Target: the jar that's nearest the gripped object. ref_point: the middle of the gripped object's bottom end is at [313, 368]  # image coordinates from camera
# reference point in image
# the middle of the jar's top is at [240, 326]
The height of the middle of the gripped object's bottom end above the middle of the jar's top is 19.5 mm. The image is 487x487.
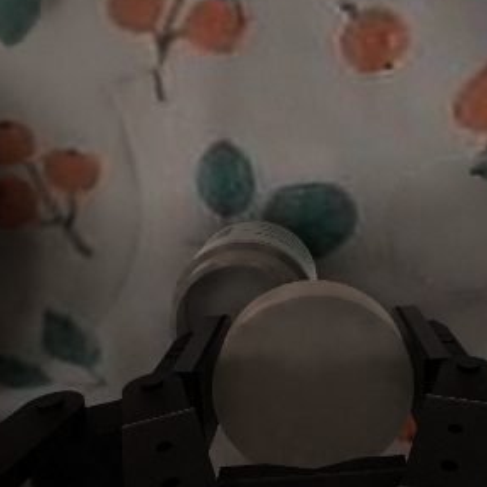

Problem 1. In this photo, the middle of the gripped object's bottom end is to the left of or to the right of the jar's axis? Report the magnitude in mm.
Right, 23.0 mm
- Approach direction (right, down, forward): [-0.05, -0.19, 0.98]
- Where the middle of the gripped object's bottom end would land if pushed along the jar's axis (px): [313, 338]
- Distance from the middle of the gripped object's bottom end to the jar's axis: 23.0 mm
